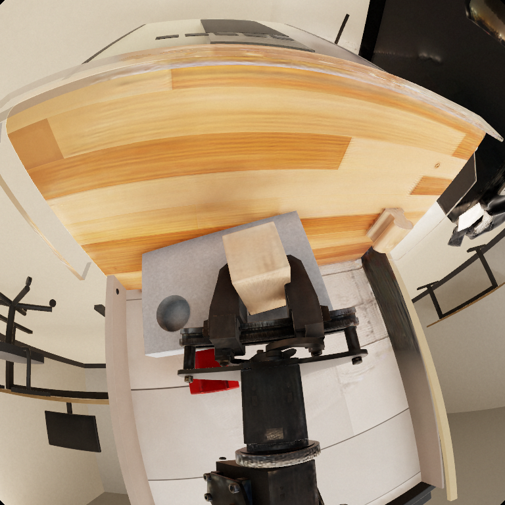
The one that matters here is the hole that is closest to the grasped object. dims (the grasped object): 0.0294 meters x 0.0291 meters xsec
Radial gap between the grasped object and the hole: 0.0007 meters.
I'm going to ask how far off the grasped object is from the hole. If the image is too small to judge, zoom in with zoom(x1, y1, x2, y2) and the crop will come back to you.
zoom(210, 240, 310, 340)
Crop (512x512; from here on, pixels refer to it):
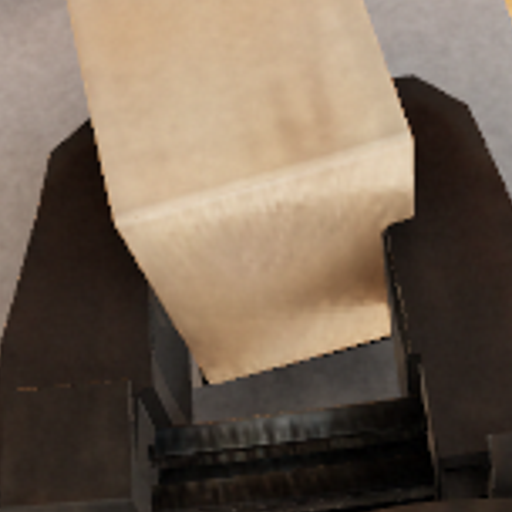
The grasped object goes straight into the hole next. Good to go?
Not yet. Shift the grasped object 1.8 mm left and 1.8 mm farther from the camera. Then slide it straight in.
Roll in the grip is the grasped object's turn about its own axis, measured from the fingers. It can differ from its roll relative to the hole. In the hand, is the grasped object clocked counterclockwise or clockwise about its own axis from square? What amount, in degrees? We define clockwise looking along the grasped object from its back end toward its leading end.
9 degrees counterclockwise
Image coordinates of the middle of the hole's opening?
x=272, y=263
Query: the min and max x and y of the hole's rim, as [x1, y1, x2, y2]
[151, 143, 402, 389]
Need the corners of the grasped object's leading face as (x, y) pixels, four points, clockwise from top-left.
x=165, y=200, x=355, y=146, x=414, y=329, x=210, y=387
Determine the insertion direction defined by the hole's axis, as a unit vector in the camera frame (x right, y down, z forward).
[0.16, 0.47, 0.87]
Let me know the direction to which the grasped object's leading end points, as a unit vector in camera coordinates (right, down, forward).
[0.14, 0.48, 0.86]
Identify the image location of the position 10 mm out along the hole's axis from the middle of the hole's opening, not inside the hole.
x=264, y=240
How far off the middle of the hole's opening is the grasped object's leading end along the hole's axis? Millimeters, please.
3.1 mm
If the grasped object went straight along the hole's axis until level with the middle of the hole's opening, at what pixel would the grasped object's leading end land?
x=288, y=270
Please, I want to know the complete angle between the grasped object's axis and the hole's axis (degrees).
1
